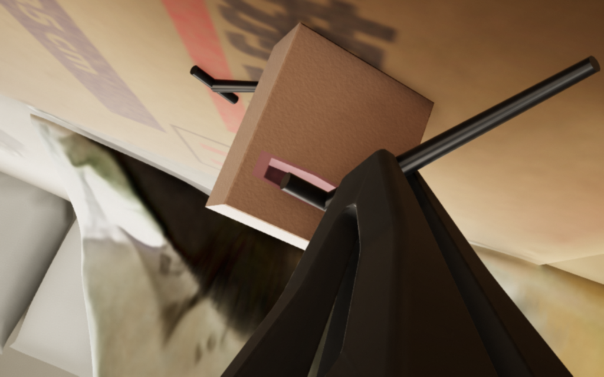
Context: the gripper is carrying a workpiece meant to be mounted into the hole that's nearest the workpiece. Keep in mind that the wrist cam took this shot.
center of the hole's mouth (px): (310, 187)
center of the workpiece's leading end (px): (325, 206)
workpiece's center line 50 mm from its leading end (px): (477, 125)
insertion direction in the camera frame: [-0.39, 0.06, 0.92]
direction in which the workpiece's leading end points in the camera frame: [-0.53, 0.33, 0.78]
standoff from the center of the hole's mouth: 25 mm
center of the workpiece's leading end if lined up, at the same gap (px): (348, 182)
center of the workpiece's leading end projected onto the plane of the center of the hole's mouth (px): (289, 209)
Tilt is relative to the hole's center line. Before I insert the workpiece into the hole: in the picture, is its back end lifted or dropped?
Lifted
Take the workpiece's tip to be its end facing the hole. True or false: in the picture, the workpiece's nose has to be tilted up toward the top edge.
True
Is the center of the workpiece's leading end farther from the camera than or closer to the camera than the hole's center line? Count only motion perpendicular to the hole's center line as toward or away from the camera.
closer
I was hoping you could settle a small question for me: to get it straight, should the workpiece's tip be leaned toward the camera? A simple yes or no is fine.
No
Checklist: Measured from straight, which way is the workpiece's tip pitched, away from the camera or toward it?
The tip is pitched 12.6° toward the camera.
